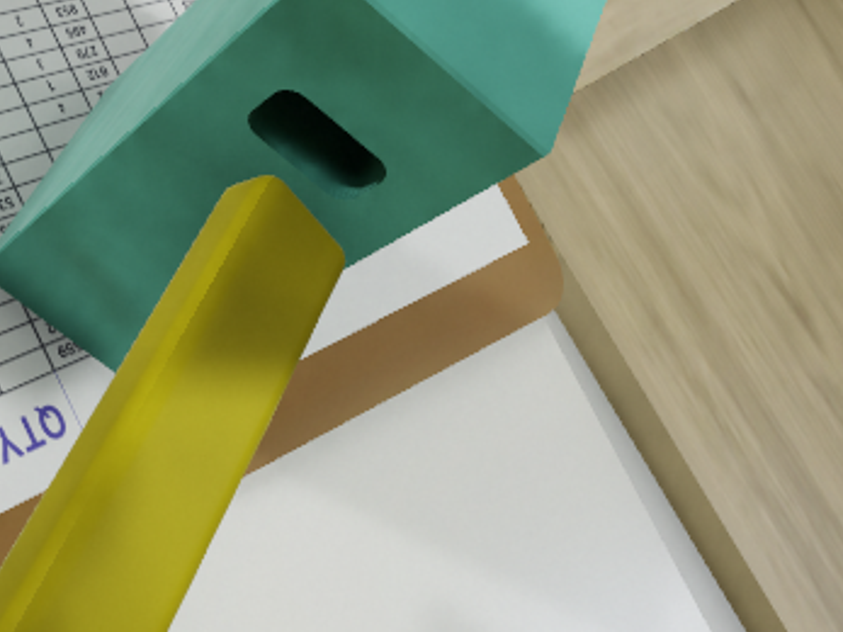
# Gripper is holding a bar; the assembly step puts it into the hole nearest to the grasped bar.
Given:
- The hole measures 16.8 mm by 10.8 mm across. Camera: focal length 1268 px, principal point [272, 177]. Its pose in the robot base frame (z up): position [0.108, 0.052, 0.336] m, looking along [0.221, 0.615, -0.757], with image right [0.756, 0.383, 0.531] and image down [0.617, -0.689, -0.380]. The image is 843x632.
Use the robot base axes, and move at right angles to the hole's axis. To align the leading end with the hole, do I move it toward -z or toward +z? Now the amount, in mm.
-z, 2.1 mm
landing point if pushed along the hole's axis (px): [330, 143]
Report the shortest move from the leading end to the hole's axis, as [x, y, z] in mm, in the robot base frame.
[-0.6, 0.0, -2.1]
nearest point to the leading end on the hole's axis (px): [276, 220]
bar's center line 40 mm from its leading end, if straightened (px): [127, 526]
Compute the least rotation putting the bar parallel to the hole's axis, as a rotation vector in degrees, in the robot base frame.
[0, 0, 1]
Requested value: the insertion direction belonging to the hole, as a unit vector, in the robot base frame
[0.00, 1.00, 0.00]
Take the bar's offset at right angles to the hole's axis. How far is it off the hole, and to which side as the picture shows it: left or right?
1.2 mm to the right
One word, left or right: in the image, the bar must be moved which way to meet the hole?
left
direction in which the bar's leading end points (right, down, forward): [0.39, -0.68, 0.62]
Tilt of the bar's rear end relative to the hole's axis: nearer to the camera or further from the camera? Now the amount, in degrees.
nearer, 1°
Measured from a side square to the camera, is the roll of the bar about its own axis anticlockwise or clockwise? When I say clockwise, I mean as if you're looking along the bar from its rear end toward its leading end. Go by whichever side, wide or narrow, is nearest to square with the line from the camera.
clockwise
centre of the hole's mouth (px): [316, 146]
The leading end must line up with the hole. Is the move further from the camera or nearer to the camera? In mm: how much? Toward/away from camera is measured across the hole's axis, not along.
further, 1.8 mm
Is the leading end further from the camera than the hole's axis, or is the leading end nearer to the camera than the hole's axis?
nearer
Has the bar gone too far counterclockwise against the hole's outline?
No
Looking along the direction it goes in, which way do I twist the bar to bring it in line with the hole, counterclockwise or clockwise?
Twist it 13° counterclockwise.
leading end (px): [291, 217]
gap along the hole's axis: 12.3 mm
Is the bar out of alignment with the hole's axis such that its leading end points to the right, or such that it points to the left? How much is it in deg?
0°
